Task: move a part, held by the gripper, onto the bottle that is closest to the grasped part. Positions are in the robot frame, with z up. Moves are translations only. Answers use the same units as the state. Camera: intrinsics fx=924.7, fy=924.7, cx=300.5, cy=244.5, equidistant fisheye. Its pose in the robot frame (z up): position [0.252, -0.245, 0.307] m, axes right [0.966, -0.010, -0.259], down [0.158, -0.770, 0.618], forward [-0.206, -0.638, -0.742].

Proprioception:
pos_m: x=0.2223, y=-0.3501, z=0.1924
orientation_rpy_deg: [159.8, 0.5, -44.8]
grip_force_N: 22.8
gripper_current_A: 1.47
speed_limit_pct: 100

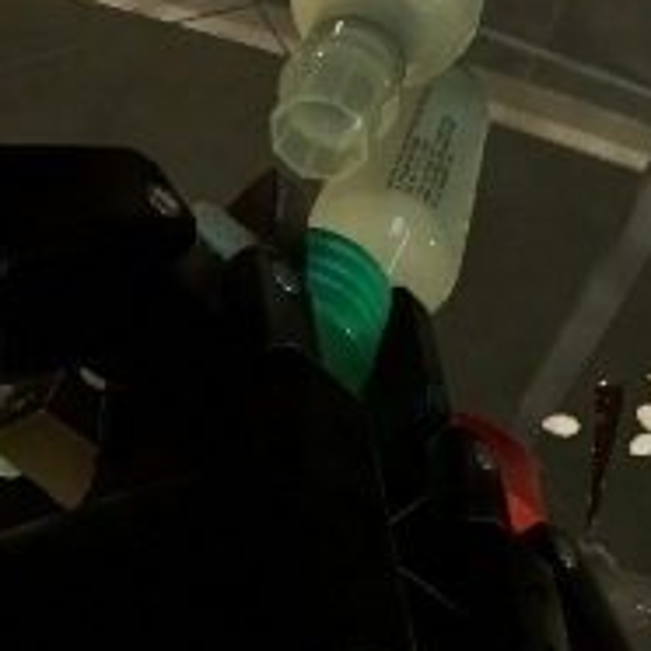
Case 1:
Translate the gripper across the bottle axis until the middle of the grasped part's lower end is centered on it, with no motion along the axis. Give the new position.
x=0.2147, y=-0.3426, z=0.1924

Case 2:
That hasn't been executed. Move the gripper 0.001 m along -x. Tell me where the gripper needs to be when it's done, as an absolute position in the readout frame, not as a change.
x=0.2213, y=-0.3501, z=0.1924
